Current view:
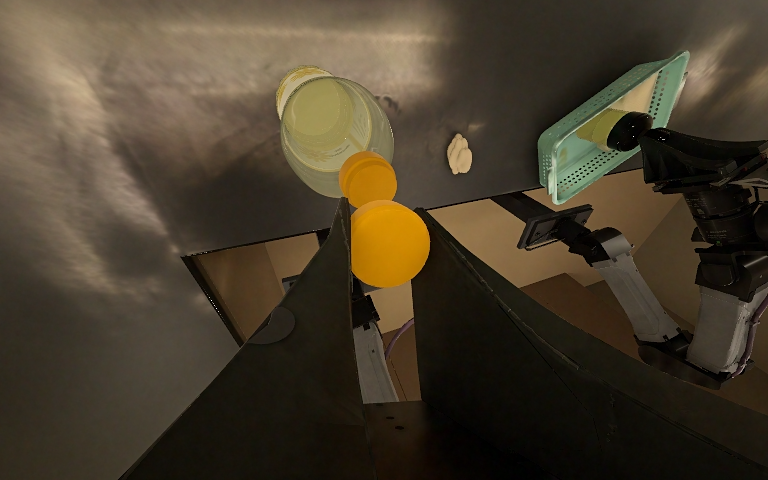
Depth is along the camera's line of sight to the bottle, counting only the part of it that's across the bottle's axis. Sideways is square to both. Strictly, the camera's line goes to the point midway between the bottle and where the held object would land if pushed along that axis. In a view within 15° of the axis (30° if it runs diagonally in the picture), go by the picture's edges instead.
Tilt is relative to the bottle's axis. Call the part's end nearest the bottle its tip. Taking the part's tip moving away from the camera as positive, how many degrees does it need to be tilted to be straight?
-22°
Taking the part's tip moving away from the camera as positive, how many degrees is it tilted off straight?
22°
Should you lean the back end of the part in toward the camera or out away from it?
away
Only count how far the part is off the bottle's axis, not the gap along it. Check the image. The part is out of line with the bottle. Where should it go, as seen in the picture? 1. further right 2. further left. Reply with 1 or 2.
1
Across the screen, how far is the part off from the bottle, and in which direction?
10 mm to the left
